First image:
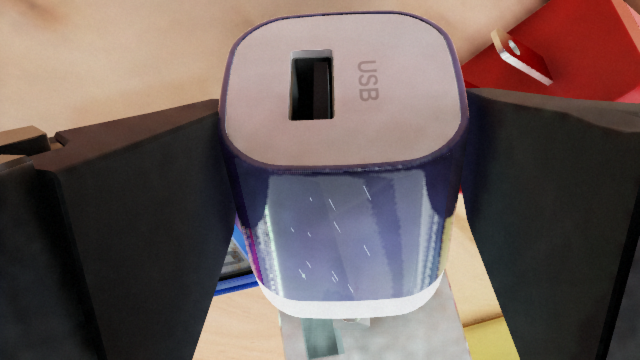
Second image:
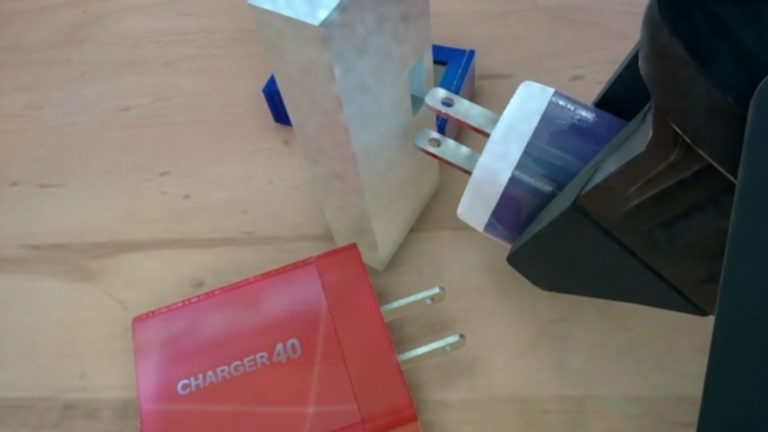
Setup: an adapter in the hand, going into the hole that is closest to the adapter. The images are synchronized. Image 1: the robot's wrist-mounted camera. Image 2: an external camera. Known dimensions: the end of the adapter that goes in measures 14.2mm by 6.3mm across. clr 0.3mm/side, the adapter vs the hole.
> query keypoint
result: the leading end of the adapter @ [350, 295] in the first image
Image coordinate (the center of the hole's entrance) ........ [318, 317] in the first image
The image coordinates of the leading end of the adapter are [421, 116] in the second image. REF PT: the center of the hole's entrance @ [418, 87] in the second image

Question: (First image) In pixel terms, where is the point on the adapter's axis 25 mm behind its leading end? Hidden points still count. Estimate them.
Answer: [346, 211]

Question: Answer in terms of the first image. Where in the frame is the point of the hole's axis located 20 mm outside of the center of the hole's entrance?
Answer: [321, 278]

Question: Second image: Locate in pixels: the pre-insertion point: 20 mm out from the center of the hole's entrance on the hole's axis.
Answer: [498, 115]

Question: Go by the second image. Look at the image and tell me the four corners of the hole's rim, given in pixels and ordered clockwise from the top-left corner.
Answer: [423, 52], [427, 99], [412, 119], [407, 73]

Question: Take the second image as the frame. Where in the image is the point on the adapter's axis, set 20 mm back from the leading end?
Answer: [502, 155]

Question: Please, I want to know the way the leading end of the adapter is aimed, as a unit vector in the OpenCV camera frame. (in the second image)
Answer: [-0.88, -0.45, 0.16]

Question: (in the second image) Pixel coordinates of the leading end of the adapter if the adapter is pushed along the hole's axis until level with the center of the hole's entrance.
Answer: [405, 110]

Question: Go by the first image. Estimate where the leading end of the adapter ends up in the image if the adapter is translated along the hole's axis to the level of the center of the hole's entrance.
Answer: [349, 303]

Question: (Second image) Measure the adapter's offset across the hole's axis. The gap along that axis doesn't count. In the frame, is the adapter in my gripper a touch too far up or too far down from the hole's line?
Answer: down

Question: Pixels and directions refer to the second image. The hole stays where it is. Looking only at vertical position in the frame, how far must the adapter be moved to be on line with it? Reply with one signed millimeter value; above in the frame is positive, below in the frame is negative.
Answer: +6 mm

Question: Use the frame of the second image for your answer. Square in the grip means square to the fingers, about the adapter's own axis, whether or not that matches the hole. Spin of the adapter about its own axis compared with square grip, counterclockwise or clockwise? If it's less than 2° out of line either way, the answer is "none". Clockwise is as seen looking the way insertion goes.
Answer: none

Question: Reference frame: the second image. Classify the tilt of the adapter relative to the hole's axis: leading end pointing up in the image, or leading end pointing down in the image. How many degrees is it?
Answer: 5° up

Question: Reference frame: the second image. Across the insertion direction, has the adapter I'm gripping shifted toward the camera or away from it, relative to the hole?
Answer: It has shifted toward the camera.

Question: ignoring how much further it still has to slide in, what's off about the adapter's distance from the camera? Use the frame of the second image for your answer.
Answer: it's too close

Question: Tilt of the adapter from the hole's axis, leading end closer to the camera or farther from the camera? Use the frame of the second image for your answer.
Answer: closer

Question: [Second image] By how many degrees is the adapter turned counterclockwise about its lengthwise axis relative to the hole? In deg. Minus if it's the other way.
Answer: -10

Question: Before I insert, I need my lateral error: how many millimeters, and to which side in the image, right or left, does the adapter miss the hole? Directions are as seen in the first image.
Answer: 5 mm, right

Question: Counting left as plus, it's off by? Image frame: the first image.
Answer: -5 mm
